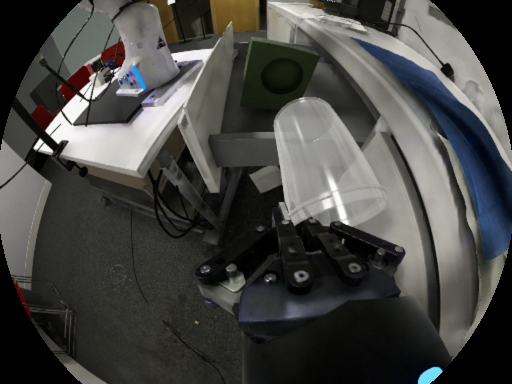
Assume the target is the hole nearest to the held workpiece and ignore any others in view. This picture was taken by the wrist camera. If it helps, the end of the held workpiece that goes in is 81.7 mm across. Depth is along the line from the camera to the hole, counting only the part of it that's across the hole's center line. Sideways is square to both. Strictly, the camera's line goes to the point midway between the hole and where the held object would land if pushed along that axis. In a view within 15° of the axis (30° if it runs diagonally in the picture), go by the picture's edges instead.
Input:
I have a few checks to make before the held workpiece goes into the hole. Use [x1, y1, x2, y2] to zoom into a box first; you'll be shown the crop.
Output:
[170, 0, 410, 240]
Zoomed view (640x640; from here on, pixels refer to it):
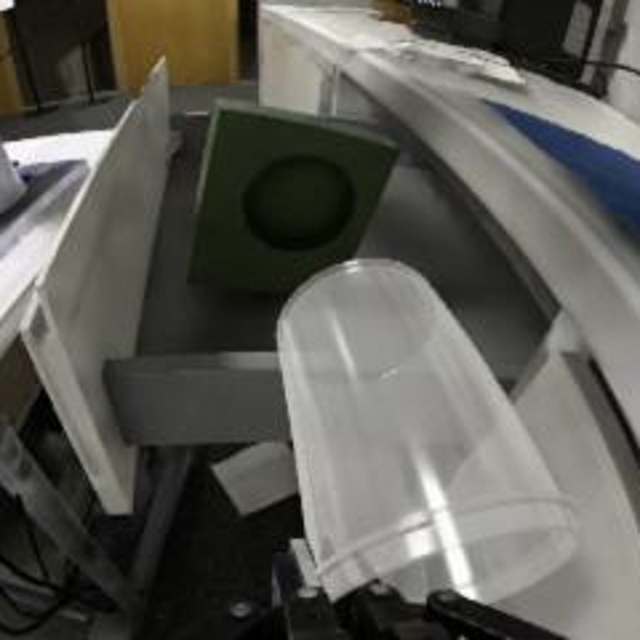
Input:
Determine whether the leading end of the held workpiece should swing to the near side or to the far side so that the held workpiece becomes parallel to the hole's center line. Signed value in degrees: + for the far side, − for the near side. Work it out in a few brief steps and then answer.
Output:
Leading end at (358,326)
50 mm back along its center line: (391,405)
If it were straight, that would be at (390,406)
The difference has a component of 0.4 px to the near side
At about 1.4 px/mm, that's 0.4 / 1.4 = 0.3 mm
Its tail end leans asin(0.3 / 50) = 0° that way
Answer: 0
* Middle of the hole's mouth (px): (300,205)
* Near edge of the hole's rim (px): (275,159)
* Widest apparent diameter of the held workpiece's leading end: 164 px
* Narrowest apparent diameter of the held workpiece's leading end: 119 px
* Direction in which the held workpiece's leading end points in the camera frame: [-0.11, -0.88, 0.46]
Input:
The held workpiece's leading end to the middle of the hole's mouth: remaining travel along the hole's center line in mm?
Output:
Can't tell exactly from this far: roughly 127 to 165 mm. A closer look would settle it.
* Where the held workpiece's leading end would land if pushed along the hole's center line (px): (291,186)
